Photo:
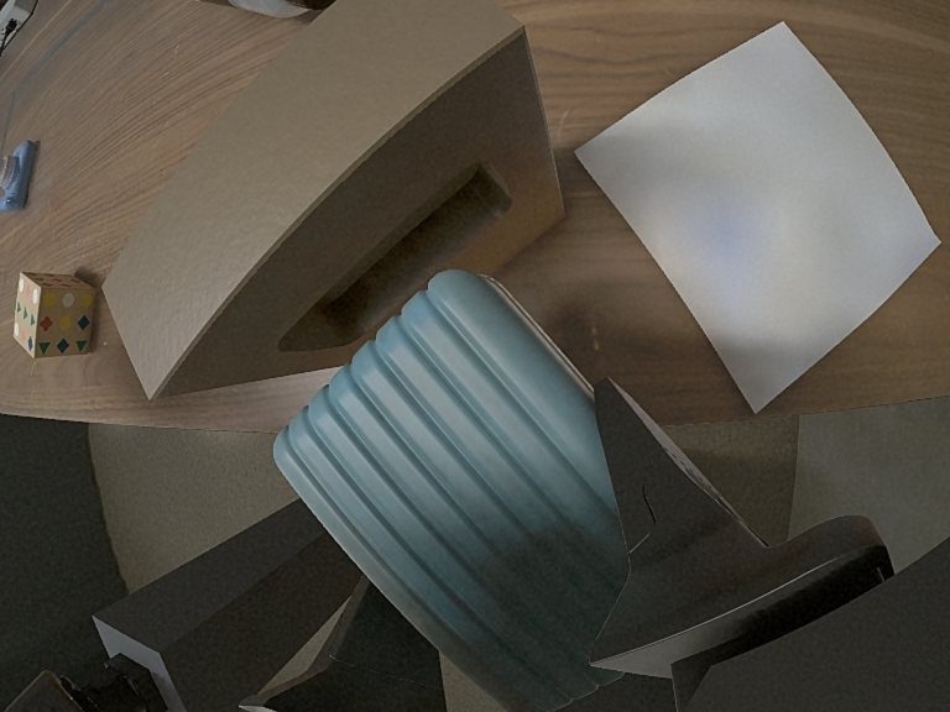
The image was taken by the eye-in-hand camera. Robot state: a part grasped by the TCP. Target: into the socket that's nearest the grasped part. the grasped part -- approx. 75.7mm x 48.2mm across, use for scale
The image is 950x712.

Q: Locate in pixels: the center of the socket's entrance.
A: [401, 269]
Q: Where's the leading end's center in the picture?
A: [377, 352]
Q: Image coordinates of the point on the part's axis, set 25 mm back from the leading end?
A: [434, 421]
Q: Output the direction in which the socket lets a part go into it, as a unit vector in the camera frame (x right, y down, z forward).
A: [-0.60, -0.79, 0.09]
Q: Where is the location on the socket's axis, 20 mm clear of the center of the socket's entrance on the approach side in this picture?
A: [442, 322]
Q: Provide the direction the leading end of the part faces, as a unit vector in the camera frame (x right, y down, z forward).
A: [-0.65, -0.75, 0.10]
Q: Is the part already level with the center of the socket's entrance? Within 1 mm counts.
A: No
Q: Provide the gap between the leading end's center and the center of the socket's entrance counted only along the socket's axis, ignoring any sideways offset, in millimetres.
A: 16.0
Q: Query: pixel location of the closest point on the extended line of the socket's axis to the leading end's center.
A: [434, 311]
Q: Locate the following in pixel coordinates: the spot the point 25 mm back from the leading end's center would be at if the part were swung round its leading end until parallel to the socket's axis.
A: [430, 424]
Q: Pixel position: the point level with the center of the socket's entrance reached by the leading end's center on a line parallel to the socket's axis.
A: [346, 307]
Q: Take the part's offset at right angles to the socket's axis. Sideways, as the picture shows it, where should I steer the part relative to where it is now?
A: Further right
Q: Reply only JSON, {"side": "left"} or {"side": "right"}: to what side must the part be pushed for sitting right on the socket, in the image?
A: {"side": "right"}
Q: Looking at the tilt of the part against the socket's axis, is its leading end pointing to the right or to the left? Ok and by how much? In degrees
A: 4° left
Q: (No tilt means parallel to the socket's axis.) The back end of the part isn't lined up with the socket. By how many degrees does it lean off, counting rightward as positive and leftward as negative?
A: +4°
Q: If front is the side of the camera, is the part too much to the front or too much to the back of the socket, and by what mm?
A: Too much to the front, 1.7 mm.
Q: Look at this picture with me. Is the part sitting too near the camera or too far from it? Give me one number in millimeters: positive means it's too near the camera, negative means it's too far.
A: +1.7 mm
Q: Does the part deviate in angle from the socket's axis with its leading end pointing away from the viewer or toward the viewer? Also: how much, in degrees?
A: 1° away
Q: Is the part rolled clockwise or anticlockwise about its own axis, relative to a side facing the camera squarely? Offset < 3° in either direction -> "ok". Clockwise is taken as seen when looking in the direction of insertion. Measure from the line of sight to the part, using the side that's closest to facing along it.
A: Anticlockwise
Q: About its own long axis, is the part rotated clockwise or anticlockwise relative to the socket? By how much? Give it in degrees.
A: 1° clockwise
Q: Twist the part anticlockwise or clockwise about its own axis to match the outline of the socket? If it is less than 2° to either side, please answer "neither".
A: neither
